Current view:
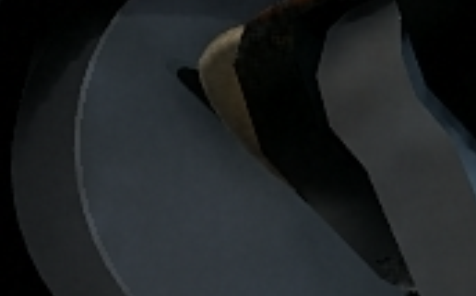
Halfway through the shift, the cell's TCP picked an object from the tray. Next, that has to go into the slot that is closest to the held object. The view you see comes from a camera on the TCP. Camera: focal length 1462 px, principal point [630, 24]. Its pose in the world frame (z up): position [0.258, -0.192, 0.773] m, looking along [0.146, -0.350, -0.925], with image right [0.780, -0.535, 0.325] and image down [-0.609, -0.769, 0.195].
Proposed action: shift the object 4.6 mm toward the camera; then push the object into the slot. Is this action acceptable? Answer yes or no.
No. That move goes the wrong way. Swing the object's rear end 3.4 degrees away from the camera, pivoting on its leading end. Shift the object 4.6 mm away from the camera. Then slide it straight in.
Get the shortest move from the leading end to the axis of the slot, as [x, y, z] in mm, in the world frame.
[3.1, -2.7, -2.2]
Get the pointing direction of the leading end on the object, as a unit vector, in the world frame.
[-0.54, -0.04, -0.84]
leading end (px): [263, 153]
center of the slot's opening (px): [280, 151]
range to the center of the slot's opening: 33.3 cm
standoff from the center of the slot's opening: 0.6 mm
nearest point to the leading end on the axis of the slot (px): [281, 151]
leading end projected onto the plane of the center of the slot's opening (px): [262, 154]
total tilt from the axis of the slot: 3.5 degrees
